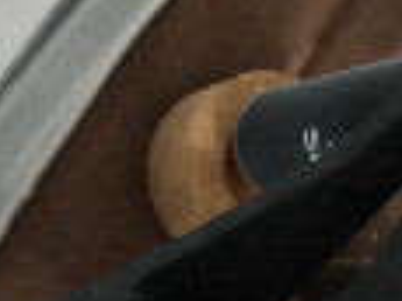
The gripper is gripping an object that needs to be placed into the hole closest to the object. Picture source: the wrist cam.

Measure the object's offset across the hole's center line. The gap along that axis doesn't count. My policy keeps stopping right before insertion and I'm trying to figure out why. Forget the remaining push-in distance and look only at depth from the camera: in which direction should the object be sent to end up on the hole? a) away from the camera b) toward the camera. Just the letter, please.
a
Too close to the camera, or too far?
Too close.
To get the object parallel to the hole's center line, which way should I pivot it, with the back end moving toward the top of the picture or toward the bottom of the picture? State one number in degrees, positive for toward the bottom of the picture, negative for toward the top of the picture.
-2
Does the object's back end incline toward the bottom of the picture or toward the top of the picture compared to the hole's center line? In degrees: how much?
down, 2 deg
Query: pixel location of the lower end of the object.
(280, 143)
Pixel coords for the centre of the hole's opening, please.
(275, 166)
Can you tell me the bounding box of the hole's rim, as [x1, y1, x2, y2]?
[223, 111, 323, 222]
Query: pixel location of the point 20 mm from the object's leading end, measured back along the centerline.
(330, 137)
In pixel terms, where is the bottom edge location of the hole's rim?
(285, 221)
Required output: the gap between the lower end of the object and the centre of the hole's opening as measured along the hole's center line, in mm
10.5 mm
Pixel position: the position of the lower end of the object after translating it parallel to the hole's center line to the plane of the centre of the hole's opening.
(259, 148)
